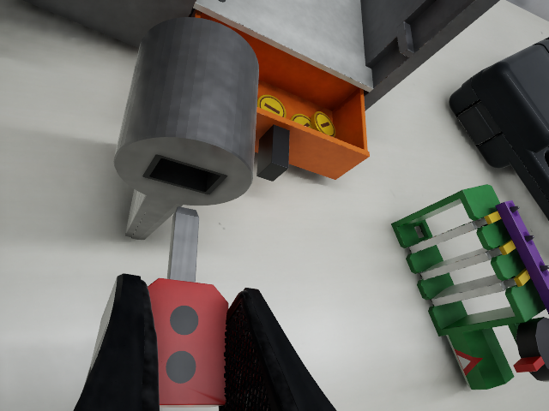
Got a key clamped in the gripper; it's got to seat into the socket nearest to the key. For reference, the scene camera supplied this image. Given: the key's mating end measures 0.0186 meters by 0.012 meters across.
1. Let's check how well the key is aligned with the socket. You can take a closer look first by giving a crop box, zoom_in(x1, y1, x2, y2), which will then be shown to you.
zoom_in(10, 81, 340, 411)
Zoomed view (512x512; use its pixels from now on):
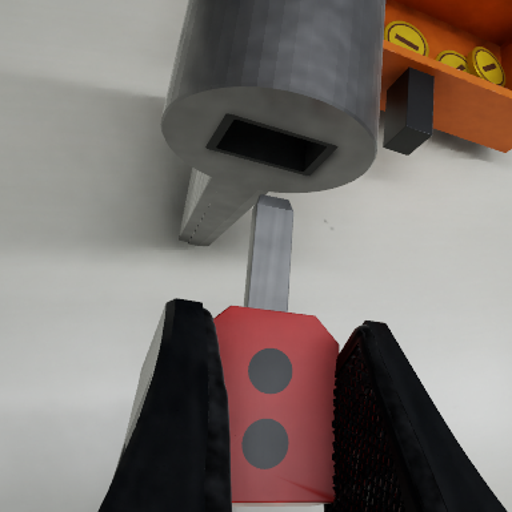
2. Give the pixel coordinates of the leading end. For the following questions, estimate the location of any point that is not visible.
x=274, y=197
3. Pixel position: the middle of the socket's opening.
x=271, y=147
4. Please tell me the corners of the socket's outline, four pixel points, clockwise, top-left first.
x=234, y=118, x=327, y=146, x=303, y=172, x=215, y=148
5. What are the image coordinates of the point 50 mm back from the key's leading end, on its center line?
x=254, y=453
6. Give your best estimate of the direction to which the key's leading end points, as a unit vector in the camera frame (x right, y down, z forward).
[-0.03, -0.88, 0.47]
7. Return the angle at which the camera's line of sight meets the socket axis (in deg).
61°
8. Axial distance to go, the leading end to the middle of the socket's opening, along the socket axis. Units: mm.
12 mm
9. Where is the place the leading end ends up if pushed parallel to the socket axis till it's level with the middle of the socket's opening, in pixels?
x=280, y=147
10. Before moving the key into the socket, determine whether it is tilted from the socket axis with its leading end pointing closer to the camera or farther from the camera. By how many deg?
farther, 2°
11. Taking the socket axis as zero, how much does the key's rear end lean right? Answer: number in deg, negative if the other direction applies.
+3
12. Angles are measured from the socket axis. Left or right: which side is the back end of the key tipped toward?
Right
